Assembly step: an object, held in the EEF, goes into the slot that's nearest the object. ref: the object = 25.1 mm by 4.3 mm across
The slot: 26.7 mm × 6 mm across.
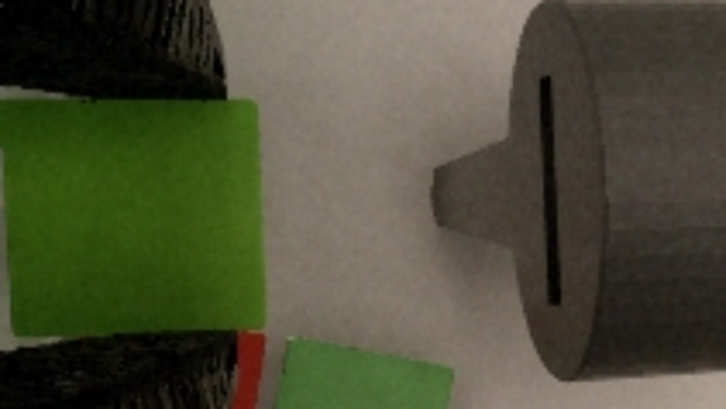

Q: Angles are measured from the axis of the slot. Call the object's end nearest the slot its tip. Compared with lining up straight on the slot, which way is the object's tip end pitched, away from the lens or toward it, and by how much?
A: Toward the lens, 7°

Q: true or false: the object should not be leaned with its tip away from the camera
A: false

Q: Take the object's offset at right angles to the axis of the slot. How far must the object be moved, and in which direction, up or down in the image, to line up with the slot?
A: 1.7 mm up
